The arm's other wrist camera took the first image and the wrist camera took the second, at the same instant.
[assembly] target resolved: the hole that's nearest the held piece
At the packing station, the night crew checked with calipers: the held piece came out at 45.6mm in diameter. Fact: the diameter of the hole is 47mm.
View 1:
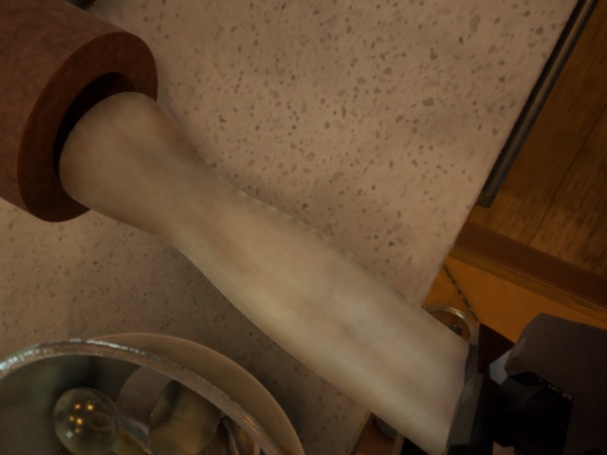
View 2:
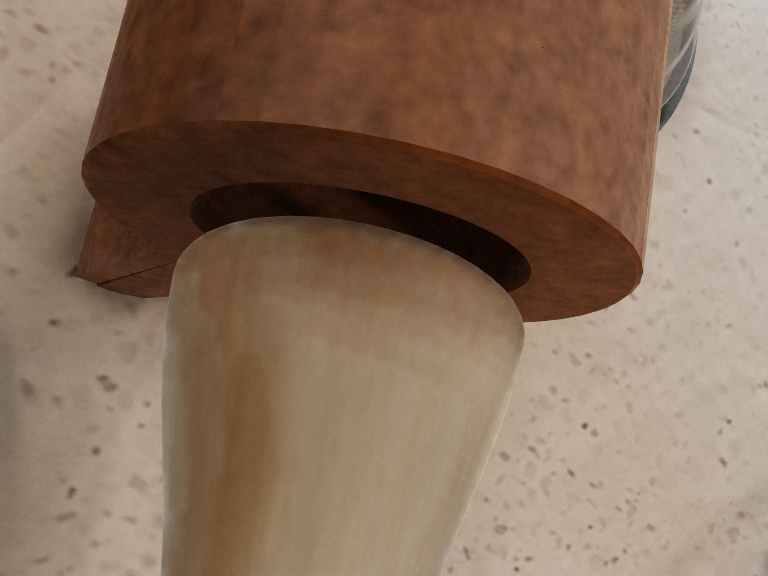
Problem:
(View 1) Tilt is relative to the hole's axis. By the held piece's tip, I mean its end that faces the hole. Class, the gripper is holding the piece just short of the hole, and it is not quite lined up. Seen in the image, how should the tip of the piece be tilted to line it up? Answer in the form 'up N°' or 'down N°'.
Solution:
down 8°

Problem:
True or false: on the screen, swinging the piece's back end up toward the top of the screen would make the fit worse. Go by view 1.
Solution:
False

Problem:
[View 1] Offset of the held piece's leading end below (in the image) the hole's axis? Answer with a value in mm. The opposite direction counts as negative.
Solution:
3

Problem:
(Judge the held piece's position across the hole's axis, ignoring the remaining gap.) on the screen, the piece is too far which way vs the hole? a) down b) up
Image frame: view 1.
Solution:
a

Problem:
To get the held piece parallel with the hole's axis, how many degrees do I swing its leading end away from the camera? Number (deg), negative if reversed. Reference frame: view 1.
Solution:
-8

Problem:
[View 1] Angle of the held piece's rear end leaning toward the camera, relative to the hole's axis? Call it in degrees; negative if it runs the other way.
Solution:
8

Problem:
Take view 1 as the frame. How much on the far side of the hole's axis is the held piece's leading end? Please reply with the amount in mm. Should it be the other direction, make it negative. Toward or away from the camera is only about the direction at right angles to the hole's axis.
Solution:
-3

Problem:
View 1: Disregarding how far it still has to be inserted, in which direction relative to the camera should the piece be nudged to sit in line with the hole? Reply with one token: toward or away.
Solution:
away

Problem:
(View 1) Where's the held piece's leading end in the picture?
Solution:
(108, 145)

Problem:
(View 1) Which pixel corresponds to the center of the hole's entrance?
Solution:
(98, 132)

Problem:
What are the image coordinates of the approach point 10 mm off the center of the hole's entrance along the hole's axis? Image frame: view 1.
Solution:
(121, 144)

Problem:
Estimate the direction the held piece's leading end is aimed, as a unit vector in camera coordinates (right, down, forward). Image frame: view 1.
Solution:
[-0.79, -0.56, 0.25]

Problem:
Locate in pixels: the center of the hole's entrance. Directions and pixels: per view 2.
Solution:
(359, 250)

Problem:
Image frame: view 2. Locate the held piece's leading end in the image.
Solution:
(351, 292)

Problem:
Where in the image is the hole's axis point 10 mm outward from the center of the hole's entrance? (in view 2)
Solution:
(346, 319)

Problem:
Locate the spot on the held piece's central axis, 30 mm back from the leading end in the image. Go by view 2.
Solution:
(306, 519)

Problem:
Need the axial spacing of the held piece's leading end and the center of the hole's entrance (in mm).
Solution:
7 mm

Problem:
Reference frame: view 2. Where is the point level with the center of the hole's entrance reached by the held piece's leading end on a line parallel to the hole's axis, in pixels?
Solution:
(361, 242)

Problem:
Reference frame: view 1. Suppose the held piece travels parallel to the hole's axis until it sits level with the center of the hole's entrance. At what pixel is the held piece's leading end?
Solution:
(91, 136)

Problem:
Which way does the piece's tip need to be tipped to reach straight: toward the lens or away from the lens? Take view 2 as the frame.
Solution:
Toward the lens, by 11°.
